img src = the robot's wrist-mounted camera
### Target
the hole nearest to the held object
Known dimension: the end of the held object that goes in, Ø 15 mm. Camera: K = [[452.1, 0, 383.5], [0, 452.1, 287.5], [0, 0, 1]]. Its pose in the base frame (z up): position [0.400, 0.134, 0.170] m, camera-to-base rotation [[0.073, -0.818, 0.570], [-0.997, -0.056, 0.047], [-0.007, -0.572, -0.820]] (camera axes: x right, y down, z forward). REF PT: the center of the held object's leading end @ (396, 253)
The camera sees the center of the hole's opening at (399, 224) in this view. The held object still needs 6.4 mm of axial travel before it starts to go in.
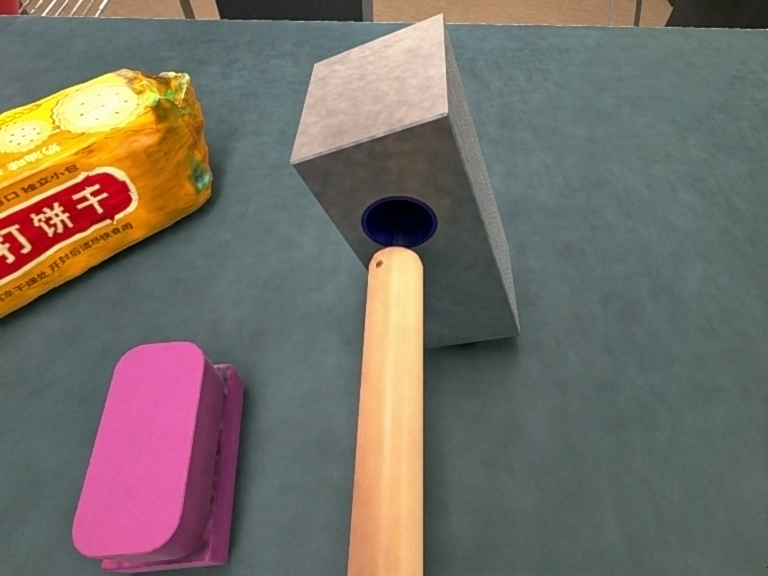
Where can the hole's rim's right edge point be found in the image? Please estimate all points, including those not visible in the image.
(432, 225)
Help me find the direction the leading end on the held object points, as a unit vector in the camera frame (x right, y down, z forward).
[0.04, -0.87, 0.49]
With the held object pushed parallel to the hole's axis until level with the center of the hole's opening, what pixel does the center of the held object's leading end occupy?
(397, 236)
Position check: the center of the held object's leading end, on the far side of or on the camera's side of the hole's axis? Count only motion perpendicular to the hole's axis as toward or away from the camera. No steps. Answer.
far side
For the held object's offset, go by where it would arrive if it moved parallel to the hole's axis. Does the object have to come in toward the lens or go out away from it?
in
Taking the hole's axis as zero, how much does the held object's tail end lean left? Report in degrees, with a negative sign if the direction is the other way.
0
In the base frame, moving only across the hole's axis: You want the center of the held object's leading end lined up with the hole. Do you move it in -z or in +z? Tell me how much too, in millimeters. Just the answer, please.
5.3 mm +z
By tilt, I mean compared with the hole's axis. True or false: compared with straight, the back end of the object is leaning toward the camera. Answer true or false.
false
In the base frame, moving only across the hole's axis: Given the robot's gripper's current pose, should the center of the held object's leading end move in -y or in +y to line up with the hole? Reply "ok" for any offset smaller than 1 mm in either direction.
ok
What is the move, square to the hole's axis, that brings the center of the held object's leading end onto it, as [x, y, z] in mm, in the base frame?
[0.0, -0.4, 5.3]
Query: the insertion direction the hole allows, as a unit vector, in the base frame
[1.00, 0.02, 0.00]
